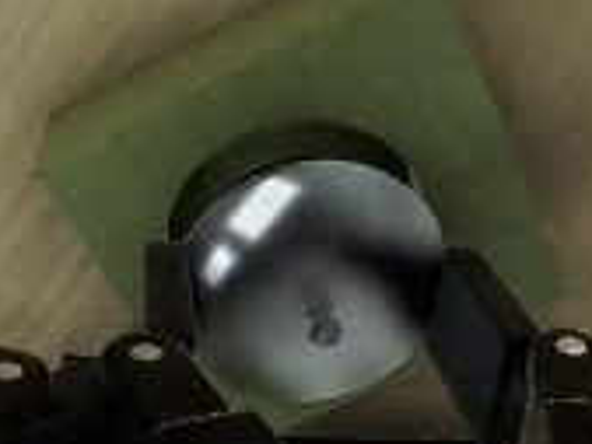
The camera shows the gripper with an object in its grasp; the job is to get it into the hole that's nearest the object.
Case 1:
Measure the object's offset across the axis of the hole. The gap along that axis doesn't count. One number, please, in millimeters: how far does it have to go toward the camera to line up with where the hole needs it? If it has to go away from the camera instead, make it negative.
-5 mm
